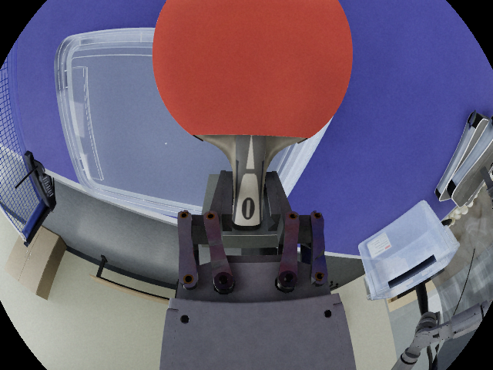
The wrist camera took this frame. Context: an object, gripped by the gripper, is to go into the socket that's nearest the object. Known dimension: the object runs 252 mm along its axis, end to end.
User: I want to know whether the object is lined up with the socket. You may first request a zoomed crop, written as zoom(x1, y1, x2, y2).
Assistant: zoom(190, 120, 320, 250)
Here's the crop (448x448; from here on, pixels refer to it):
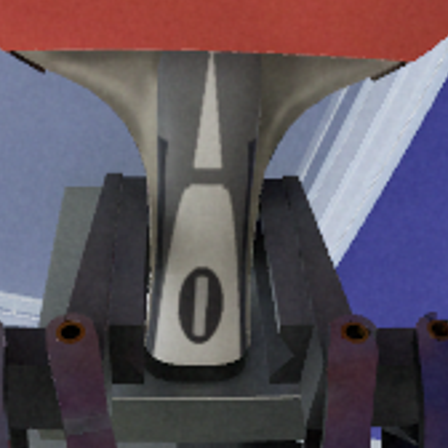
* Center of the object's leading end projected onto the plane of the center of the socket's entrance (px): (196, 344)
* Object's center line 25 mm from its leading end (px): (199, 282)

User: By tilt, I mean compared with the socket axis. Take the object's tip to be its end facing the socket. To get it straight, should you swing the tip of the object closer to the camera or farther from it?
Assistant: farther

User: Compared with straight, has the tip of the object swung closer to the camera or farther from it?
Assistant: closer
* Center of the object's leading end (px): (196, 340)
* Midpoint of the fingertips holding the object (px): (201, 209)
